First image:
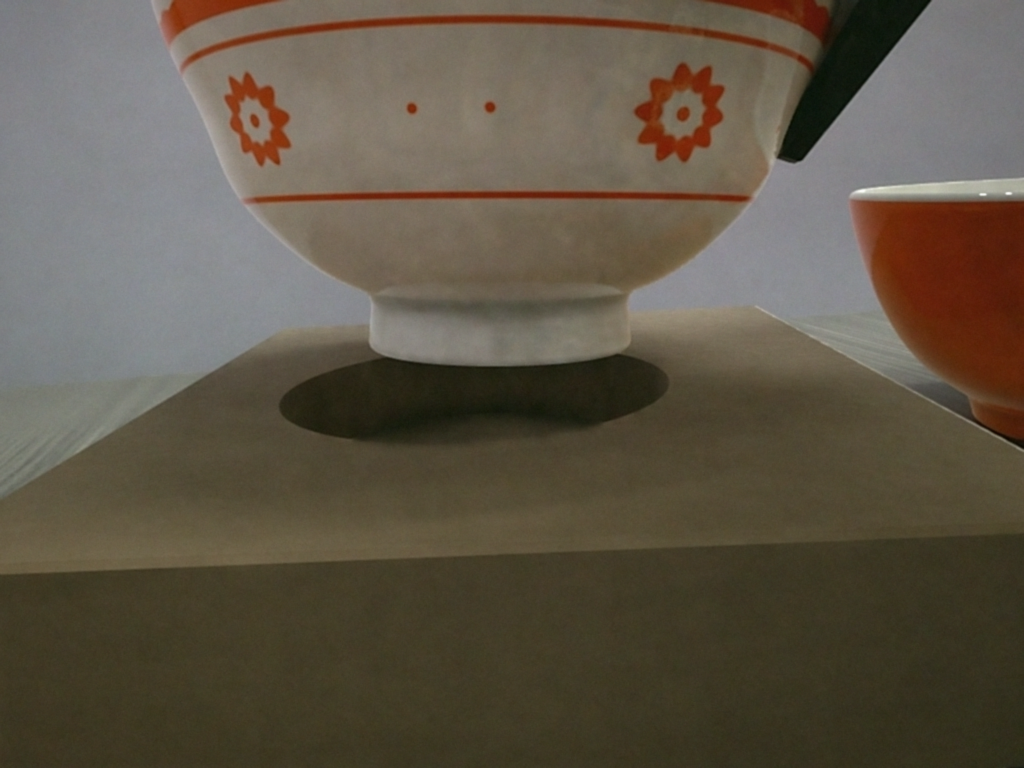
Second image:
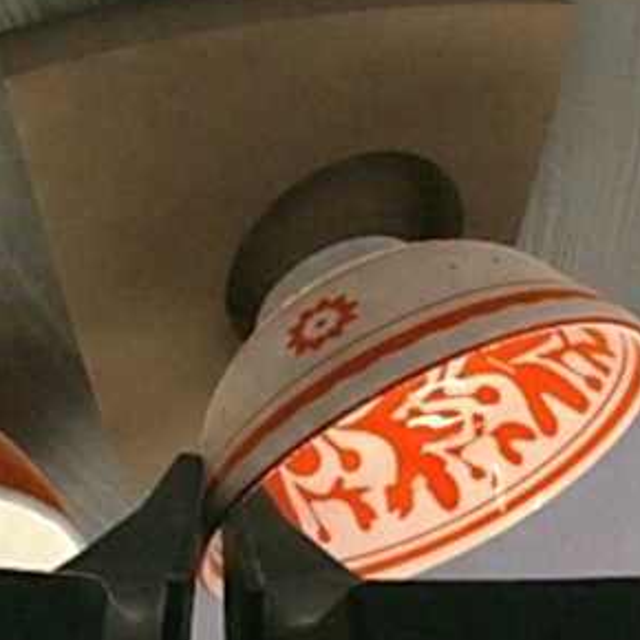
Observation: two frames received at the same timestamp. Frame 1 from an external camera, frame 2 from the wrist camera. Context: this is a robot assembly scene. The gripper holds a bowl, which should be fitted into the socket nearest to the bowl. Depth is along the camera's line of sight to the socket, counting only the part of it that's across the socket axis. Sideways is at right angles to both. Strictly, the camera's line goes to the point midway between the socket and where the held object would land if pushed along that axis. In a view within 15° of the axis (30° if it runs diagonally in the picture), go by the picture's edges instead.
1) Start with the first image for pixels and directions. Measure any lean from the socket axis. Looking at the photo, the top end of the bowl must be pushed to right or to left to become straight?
left
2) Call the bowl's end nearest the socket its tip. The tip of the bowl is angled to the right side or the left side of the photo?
It is angled to the left side.
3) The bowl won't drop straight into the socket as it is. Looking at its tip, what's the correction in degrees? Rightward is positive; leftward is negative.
+3°
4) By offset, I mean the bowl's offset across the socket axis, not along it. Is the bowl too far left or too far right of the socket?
right
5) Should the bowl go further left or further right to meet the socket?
left
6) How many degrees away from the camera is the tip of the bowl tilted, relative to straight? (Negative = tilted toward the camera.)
-3°
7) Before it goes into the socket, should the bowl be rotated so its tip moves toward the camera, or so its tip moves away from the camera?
It should be rotated so its tip moves away from the camera.
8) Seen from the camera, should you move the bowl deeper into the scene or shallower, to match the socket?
Shallower
